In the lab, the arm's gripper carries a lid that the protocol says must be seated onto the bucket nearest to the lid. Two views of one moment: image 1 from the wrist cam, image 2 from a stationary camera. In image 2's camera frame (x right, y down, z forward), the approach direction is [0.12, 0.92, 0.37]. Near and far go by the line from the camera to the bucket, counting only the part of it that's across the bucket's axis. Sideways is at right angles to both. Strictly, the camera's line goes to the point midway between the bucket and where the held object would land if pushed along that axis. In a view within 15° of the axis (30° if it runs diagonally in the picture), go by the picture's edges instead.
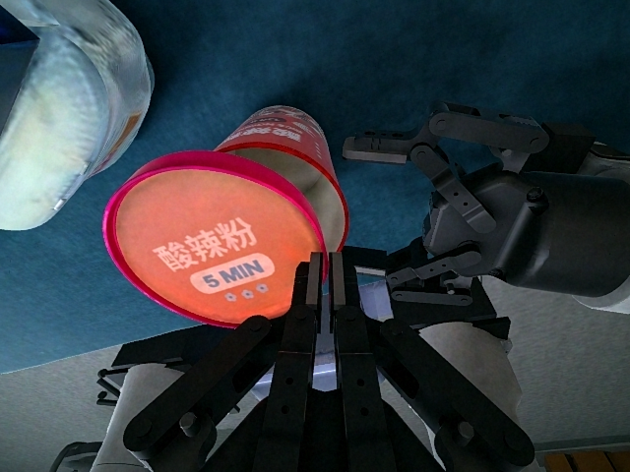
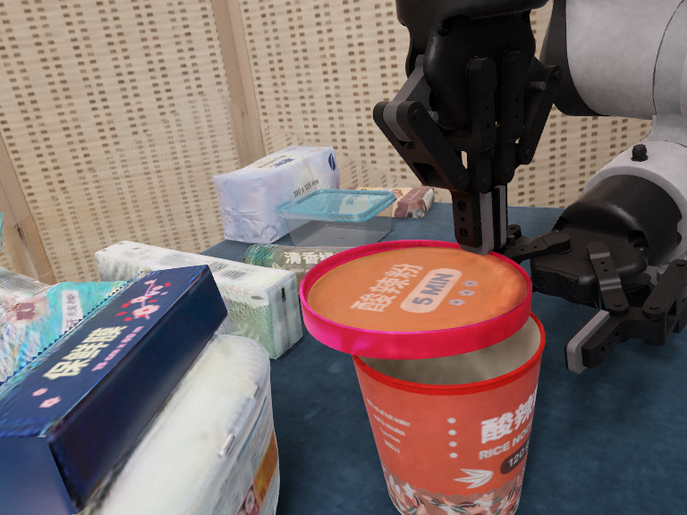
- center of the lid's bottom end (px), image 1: (225, 248)
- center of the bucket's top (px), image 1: (264, 226)
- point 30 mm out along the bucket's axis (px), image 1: (256, 258)
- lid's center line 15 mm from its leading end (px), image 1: (218, 266)
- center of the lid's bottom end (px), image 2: (413, 303)
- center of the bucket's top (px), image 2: (442, 329)
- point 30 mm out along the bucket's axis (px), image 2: (439, 282)
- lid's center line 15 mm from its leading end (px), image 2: (411, 277)
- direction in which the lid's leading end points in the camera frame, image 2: [0.13, 0.92, 0.36]
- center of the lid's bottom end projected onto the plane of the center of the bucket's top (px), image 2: (416, 341)
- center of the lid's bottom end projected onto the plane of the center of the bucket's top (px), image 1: (234, 224)
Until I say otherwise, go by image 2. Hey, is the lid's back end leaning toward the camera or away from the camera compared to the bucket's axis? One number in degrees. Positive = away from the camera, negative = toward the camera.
0
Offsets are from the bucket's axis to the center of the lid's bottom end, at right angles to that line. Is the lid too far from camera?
No
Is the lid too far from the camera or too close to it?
Too close to the camera, by 11.9 mm.
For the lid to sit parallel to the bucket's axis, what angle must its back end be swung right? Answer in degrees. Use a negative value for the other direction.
+1
